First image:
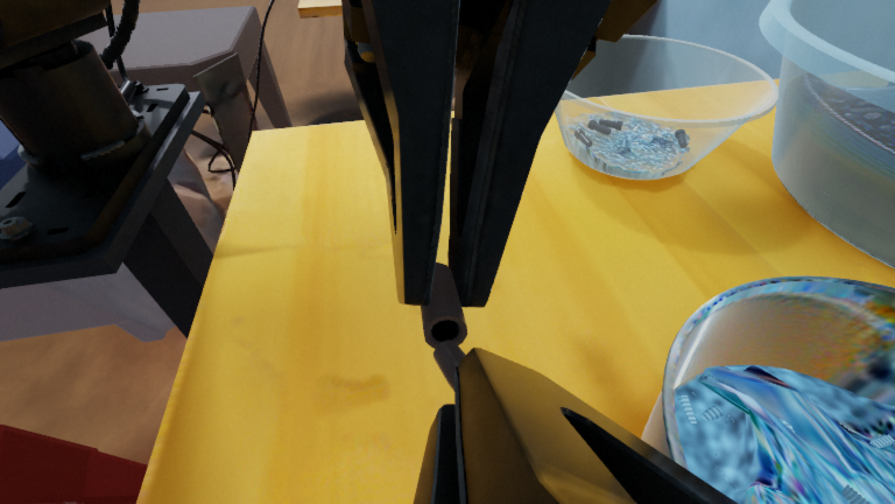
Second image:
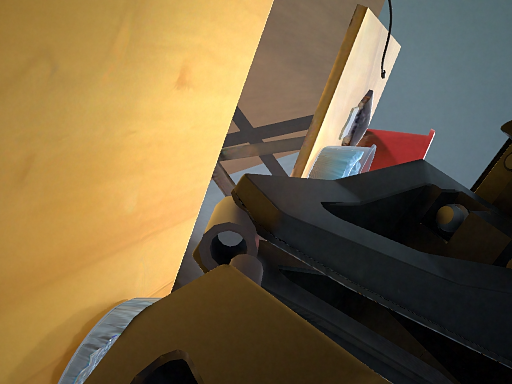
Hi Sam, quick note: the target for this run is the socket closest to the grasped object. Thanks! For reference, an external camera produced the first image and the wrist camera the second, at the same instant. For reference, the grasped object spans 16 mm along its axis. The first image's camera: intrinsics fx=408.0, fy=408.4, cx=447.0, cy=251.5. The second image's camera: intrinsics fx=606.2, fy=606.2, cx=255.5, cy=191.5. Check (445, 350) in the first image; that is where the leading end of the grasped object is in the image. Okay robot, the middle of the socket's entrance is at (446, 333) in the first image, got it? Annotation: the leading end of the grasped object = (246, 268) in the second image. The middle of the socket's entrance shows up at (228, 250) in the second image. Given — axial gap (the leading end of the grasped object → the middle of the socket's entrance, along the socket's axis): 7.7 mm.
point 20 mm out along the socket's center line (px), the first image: (460, 422)
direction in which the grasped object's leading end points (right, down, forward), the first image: [-0.45, -0.44, 0.78]
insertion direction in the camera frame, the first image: [-0.11, -0.50, 0.86]
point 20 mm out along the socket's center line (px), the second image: (214, 298)
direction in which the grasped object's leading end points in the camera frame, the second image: [0.16, -0.48, 0.86]
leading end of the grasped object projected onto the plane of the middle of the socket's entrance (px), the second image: (248, 252)
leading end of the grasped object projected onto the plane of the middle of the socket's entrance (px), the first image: (440, 322)

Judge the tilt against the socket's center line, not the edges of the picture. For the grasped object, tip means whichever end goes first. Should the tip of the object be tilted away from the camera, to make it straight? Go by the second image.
Yes

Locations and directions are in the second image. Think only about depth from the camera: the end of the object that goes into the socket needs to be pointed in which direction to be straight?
Away from the camera

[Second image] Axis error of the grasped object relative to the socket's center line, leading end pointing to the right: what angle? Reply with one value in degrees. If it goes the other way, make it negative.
4

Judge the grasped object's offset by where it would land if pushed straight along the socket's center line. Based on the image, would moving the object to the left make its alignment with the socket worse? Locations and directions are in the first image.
Yes

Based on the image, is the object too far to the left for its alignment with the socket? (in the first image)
Yes
